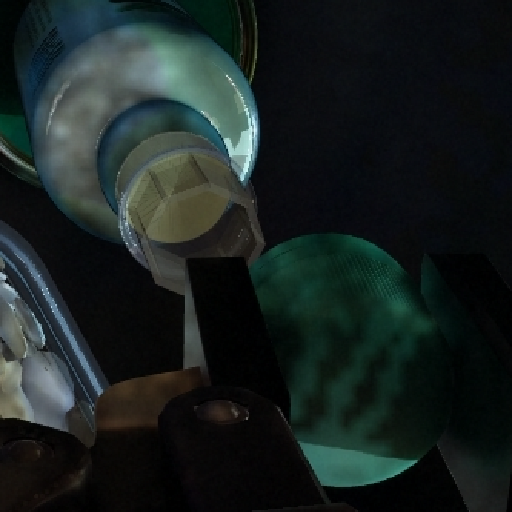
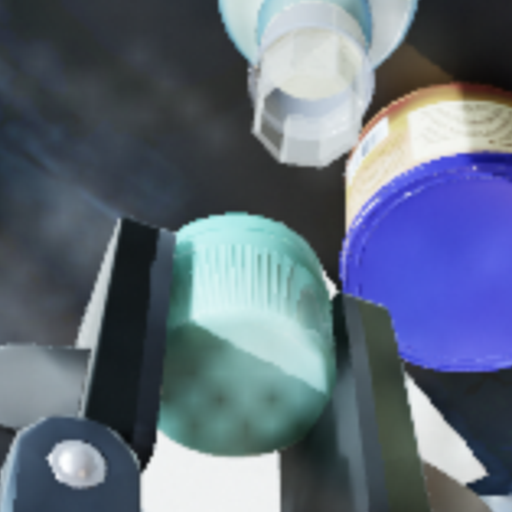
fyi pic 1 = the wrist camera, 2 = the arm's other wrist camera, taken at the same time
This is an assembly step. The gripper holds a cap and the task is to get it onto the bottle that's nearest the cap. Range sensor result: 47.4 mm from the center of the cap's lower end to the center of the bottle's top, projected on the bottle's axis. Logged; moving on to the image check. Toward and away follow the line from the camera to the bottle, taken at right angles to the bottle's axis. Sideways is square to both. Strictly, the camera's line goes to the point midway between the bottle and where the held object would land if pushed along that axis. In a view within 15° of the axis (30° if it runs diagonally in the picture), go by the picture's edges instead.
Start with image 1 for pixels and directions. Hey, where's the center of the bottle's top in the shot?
(203, 242)
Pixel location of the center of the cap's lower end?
(320, 321)
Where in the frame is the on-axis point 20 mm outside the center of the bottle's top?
(227, 287)
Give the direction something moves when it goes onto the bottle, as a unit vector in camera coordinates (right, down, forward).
[-0.11, -0.32, 0.94]
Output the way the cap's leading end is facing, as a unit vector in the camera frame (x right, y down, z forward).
[-0.03, -0.36, 0.93]
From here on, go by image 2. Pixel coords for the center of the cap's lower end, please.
(235, 287)
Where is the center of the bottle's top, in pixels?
(307, 118)
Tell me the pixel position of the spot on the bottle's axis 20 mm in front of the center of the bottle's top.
(303, 175)
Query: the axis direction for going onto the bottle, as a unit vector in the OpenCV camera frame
[0.12, -0.58, 0.80]
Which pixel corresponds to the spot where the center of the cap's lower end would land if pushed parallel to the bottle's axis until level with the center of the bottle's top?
(261, 130)
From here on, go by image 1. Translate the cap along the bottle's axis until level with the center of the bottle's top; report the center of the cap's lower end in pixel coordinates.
(244, 208)
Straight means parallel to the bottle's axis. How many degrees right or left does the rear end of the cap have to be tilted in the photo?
5.1° right.
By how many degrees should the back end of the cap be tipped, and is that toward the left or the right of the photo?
5.1°, toward the right.
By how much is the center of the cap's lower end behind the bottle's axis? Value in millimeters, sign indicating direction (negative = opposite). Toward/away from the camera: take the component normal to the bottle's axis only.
-1.6
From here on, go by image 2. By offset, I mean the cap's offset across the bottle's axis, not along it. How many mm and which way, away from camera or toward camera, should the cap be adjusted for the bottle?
3.3 mm toward the camera.
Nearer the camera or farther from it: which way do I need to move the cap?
Nearer the camera.
